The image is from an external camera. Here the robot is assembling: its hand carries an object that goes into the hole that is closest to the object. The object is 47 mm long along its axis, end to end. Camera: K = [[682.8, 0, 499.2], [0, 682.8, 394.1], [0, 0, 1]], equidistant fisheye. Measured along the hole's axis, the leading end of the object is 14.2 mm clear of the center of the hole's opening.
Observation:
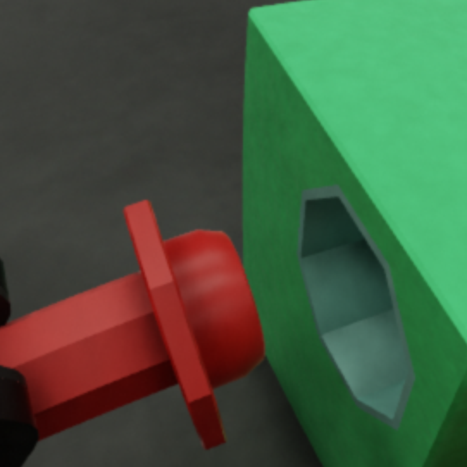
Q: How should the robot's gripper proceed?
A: Tilt the object's rear end 4 degrees towards the camera, pivoting on its leading end. Shift the object 6 mm down in the image and 7 mm away from the camera. Then push it straight in.

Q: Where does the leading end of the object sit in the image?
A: (243, 295)

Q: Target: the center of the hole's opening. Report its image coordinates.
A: (347, 307)

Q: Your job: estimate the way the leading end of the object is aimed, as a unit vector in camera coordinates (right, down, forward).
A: [0.84, -0.36, 0.42]

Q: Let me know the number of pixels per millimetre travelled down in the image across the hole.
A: 7.5
